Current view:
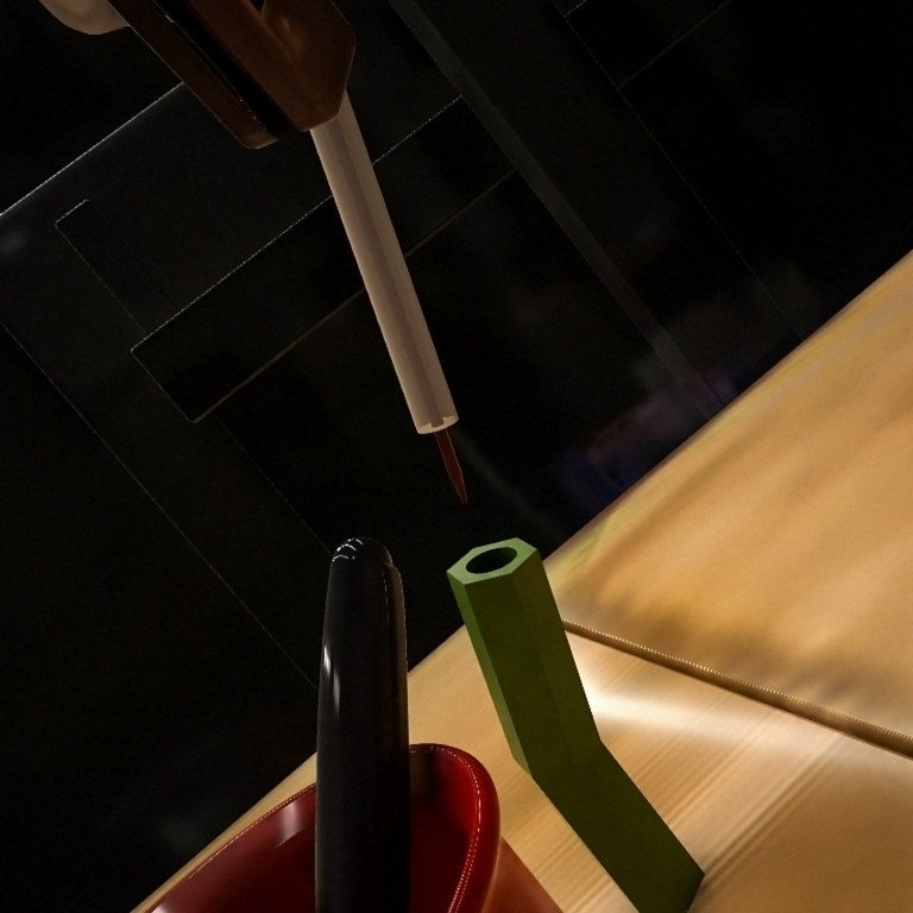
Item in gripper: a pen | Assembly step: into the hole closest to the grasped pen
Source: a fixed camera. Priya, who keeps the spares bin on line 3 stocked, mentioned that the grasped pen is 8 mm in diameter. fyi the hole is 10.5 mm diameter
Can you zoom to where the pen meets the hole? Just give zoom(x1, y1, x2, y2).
zoom(330, 340, 590, 600)
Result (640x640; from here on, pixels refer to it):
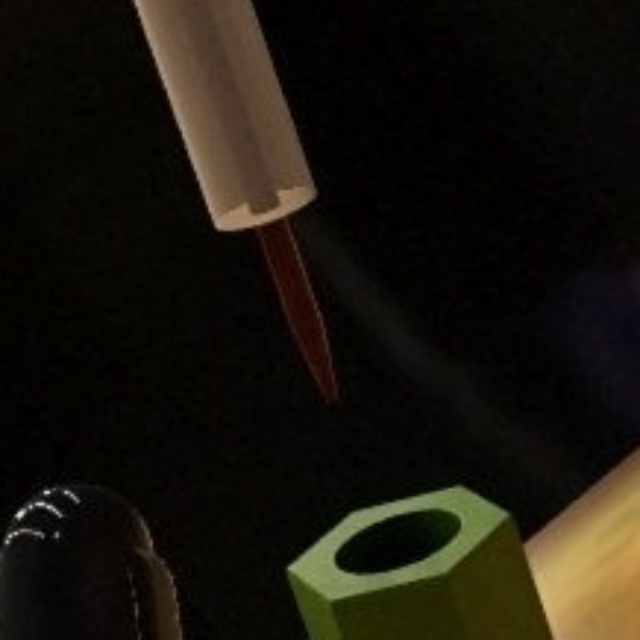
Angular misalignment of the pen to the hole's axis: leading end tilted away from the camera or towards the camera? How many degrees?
towards, 1 degree
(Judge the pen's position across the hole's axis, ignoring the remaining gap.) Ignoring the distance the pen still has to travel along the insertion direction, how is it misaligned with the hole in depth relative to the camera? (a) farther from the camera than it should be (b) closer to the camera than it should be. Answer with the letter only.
b
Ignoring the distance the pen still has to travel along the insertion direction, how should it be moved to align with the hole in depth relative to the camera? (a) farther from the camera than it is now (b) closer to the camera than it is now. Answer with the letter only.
a
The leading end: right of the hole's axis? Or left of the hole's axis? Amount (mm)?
left, 1.1 mm
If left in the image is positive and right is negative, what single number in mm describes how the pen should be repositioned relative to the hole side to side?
-1.1 mm
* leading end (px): x=333, y=400
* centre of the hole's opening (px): x=397, y=541
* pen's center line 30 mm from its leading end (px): x=204, y=33
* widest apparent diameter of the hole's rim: 133 px
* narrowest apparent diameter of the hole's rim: 52 px
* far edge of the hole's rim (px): x=389, y=517
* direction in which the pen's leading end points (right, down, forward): [0.31, 0.91, 0.28]
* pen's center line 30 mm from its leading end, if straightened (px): x=205, y=34
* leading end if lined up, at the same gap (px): x=342, y=382
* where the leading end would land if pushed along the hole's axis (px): x=389, y=561
